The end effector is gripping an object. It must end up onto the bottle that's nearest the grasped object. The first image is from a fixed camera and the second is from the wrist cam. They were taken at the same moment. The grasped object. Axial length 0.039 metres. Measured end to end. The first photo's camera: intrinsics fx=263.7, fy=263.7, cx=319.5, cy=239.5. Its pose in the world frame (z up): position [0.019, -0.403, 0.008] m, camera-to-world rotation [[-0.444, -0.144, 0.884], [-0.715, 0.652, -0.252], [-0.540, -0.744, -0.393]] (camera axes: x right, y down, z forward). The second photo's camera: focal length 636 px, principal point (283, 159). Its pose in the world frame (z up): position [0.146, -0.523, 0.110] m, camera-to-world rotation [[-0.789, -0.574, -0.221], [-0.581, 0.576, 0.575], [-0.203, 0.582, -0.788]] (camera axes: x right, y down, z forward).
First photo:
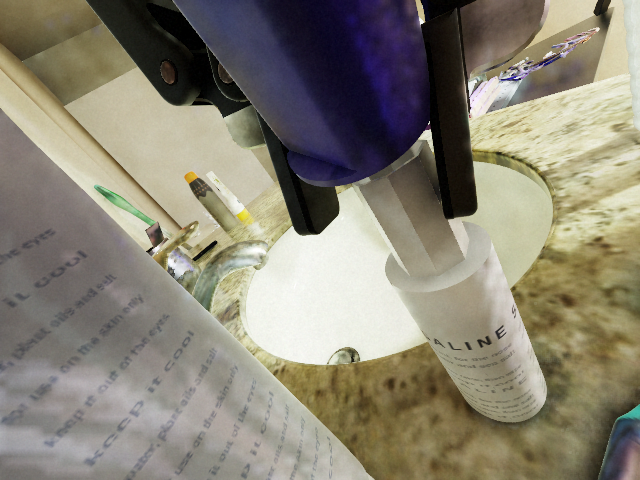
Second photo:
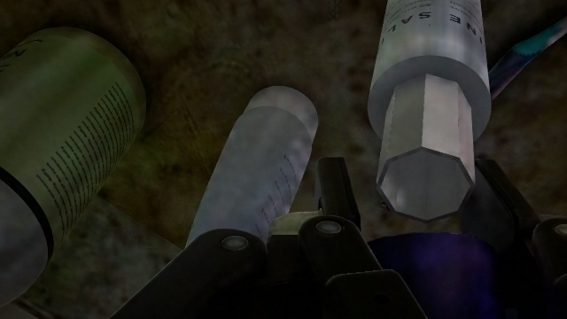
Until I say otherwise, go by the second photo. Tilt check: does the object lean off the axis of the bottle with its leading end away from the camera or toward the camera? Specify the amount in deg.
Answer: toward, 26°
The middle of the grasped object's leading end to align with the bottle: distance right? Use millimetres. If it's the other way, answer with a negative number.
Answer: 1
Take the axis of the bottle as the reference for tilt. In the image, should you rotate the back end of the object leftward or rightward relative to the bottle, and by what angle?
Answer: Leftward, 8°
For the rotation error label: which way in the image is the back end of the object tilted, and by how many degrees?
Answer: Right, 8°
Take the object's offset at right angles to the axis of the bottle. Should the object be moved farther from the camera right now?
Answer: No
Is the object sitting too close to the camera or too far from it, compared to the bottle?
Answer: Too far
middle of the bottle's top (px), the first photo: (385, 161)
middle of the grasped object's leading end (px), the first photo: (354, 127)
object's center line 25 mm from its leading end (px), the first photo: (296, 9)
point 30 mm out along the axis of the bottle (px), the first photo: (330, 55)
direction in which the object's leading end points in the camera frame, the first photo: [0.48, 0.46, 0.75]
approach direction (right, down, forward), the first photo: [0.54, 0.74, 0.39]
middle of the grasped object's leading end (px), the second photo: (418, 259)
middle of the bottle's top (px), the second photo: (424, 186)
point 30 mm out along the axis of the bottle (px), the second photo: (420, 276)
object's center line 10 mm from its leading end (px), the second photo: (422, 300)
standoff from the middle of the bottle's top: 14 mm
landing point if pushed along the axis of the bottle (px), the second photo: (420, 219)
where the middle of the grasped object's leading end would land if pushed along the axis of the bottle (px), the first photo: (381, 177)
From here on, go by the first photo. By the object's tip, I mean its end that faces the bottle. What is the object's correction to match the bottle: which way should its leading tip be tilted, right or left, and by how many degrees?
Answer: Right, 2 degrees
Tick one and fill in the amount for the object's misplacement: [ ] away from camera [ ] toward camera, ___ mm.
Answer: Toward camera, 10 mm
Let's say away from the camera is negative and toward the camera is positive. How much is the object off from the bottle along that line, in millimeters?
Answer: +10 mm
